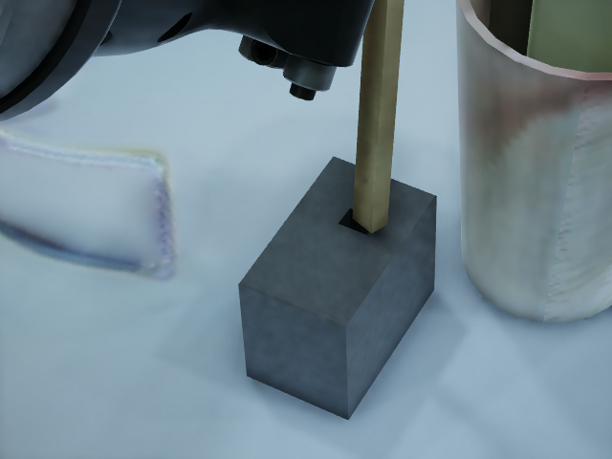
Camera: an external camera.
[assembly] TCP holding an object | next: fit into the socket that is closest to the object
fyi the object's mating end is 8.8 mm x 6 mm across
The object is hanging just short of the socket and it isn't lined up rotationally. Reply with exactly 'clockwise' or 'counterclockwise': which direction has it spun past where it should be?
clockwise

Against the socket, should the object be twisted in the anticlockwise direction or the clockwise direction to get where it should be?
anticlockwise

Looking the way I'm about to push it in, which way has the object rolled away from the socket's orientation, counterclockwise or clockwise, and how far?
Clockwise, 20°.

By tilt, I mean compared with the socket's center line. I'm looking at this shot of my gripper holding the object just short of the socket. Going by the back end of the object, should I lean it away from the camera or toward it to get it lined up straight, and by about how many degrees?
Toward the camera, 4°

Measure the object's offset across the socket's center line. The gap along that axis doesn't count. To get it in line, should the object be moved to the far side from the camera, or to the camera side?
To the far side from the camera, 2.0 mm.

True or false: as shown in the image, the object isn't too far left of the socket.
True

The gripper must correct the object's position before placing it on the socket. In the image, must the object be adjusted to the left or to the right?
To the left

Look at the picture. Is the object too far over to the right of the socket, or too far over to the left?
right

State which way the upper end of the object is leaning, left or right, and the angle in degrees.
Right, 3 degrees

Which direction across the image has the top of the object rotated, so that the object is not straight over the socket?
Right
